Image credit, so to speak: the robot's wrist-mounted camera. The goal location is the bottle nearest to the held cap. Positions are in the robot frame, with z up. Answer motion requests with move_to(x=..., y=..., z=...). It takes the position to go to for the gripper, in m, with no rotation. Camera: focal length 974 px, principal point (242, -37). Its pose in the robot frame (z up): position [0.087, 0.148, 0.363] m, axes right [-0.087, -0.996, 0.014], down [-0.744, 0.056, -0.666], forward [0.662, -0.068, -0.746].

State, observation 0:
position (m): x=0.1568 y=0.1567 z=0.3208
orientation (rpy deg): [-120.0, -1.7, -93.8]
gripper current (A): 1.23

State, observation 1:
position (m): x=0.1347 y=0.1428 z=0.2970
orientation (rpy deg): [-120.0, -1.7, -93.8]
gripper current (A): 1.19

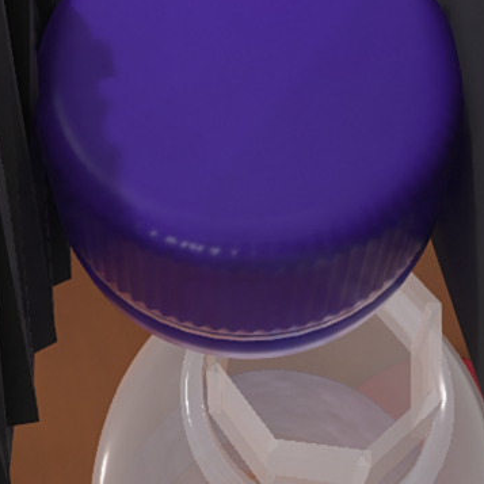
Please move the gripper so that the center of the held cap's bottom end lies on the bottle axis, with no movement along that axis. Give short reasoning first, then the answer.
Now at x=0.1347 y=0.1428 z=0.2970
Move by x=-0.0030 y=-0.0082 z=0.0000
x: 0.1347 - 0.0030 = 0.1317
y: 0.1428 - 0.0082 = 0.1346
z: 0.2970 + 0.0000 = 0.2970
So: move_to(x=0.1317, y=0.1346, z=0.2970)

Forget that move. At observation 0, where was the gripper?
x=0.1568 y=0.1567 z=0.3208

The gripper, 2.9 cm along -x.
move_to(x=0.1057, y=0.1428, z=0.2970)
